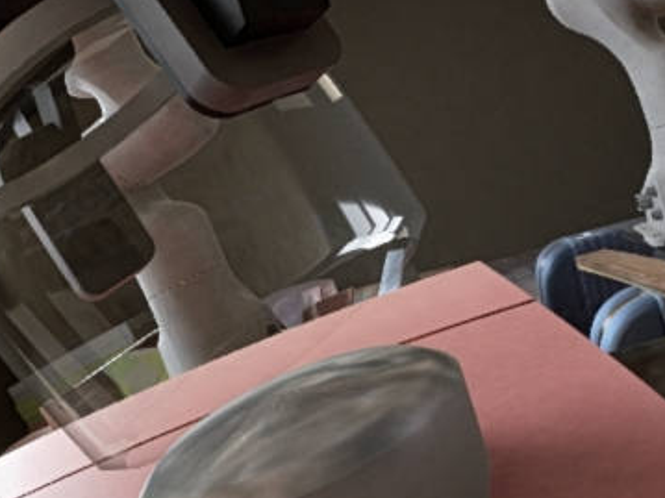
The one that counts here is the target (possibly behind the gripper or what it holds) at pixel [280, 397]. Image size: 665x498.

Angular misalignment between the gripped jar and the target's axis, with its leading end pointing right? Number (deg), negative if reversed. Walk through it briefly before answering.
Leading end at [262, 340]
50 mm back along its center line: [105, 135]
If it were straight, that would be at [162, 101]
The difference has a component of 66.3 px left
At about 5.56 px/mm, that's 66.3 / 5.56 = 11.9 mm
Its upper end leans asin(11.9 / 50) = 14° that way, so its leading end points right
=> 14

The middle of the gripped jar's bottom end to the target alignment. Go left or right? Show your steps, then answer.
Leading end at [262, 340], target at [280, 397]
Gap along the axis ≈ 11.9 mm
Pushed straight on, it lands at [287, 396]
Its miss has a component of 6.7 px right
Scale that way ≈ 5.13 px/mm
Offset = 6.7 / 5.13 = 1.3 mm
=> left
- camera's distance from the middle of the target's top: 10.9 cm
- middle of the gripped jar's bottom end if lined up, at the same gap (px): [255, 342]
